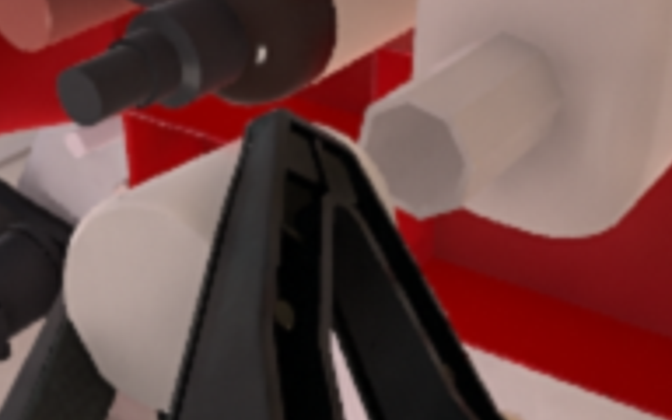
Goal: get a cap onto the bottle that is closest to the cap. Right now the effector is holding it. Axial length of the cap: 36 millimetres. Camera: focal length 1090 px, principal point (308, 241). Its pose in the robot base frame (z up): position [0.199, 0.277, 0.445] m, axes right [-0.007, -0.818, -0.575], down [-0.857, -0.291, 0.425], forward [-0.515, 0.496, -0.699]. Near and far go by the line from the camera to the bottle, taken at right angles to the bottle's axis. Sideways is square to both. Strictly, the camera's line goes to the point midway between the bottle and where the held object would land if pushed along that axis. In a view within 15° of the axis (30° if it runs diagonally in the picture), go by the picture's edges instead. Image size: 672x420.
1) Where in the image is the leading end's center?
(306, 216)

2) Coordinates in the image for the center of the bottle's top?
(412, 156)

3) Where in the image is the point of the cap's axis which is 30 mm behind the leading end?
(182, 292)

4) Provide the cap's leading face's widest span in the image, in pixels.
194 px

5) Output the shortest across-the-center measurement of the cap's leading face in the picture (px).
164 px

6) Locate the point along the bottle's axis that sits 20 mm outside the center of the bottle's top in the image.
(340, 209)

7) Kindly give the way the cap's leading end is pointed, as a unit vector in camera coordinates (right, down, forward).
[0.45, -0.30, 0.84]

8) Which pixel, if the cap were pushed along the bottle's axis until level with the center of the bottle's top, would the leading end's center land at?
(412, 140)

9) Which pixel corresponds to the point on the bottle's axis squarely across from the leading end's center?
(307, 234)

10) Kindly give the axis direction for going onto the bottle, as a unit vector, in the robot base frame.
[0.00, 0.00, -1.00]

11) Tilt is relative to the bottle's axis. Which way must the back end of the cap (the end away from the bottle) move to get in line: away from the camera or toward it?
Away from the camera

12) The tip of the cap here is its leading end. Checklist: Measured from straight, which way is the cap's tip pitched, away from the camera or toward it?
The tip is pitched 13° away from the camera.

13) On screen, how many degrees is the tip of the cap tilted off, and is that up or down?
2°, down

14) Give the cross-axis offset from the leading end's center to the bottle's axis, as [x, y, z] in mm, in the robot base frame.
[-2.7, -0.2, 0.0]

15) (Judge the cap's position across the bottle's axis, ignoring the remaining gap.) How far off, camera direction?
2 mm too close to the camera.

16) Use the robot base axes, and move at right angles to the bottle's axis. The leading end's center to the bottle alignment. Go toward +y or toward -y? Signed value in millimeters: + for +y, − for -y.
0
